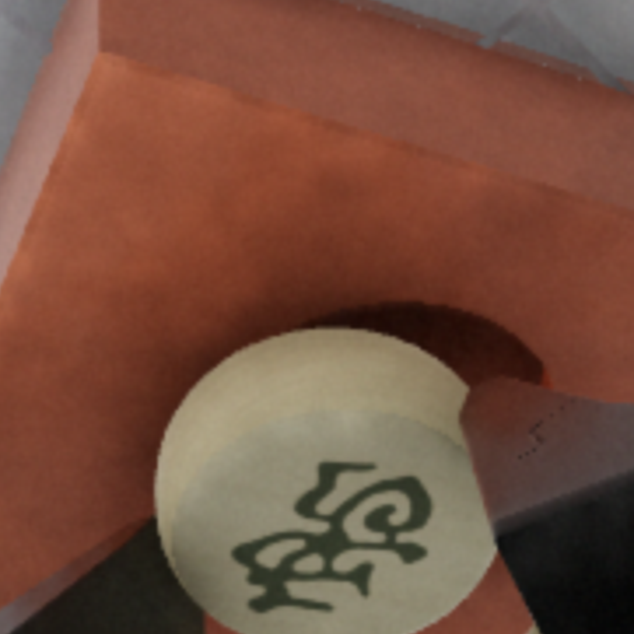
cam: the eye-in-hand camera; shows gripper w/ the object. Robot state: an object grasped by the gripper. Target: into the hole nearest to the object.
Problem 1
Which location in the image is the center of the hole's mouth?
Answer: (385, 431)

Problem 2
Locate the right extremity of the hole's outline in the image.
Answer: (557, 408)

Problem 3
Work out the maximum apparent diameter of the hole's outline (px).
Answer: 344 px

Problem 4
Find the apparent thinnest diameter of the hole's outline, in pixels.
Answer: 240 px

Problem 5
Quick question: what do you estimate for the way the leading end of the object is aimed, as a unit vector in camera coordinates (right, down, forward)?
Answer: [-0.02, -0.56, 0.83]

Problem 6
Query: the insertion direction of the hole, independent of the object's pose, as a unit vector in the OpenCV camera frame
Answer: [-0.03, -0.64, 0.77]

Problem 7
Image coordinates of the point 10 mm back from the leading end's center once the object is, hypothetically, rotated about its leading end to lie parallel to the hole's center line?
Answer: (332, 521)

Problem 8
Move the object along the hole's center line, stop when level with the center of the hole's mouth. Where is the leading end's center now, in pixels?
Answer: (322, 439)

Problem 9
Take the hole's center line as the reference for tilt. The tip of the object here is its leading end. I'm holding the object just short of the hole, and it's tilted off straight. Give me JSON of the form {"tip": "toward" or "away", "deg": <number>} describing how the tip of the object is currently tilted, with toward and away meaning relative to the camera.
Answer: {"tip": "away", "deg": 5}

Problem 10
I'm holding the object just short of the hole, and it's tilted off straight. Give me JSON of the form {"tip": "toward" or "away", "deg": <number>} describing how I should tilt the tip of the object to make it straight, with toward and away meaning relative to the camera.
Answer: {"tip": "toward", "deg": 5}

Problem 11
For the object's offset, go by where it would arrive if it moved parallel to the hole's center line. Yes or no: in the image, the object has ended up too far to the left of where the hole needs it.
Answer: Yes

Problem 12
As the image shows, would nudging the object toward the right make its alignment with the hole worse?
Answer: No
